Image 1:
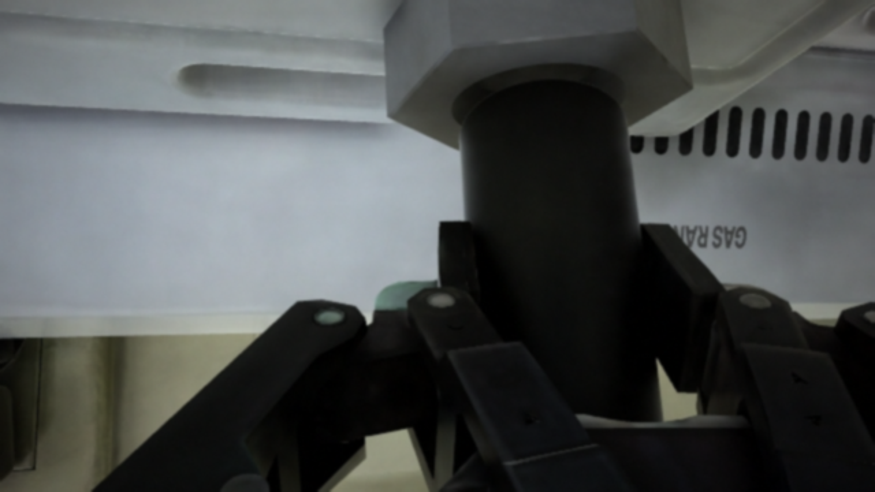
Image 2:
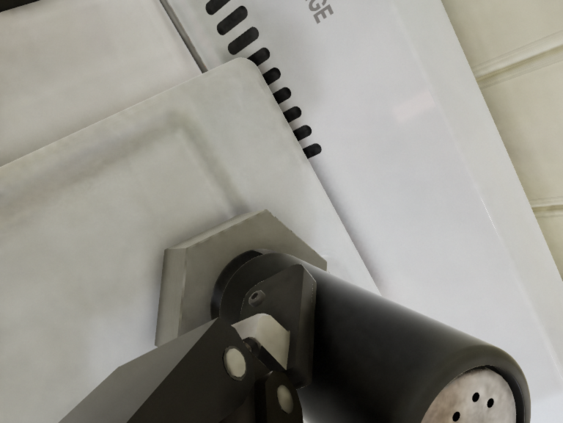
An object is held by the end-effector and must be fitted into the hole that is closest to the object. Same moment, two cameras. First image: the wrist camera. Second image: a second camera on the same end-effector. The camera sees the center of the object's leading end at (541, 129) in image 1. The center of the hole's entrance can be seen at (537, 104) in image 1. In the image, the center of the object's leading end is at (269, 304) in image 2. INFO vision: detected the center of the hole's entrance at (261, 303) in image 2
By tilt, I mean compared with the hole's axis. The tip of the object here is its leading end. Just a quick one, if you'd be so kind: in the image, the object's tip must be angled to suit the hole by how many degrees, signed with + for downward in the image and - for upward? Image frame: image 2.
+13°

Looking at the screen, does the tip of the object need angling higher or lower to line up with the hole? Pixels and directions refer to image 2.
Lower

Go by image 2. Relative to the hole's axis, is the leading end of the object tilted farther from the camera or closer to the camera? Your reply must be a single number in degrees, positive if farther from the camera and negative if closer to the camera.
4

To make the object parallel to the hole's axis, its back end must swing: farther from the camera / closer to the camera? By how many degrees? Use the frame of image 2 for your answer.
Farther, 4°
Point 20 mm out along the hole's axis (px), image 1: (545, 180)
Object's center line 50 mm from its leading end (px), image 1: (557, 316)
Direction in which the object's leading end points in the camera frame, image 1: [-0.01, -0.89, 0.46]
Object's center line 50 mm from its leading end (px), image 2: (341, 357)
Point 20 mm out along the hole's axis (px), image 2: (289, 308)
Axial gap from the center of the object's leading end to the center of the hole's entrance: 6.5 mm
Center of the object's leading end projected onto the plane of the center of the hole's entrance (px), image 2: (260, 302)
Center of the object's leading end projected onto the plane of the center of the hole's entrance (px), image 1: (539, 105)
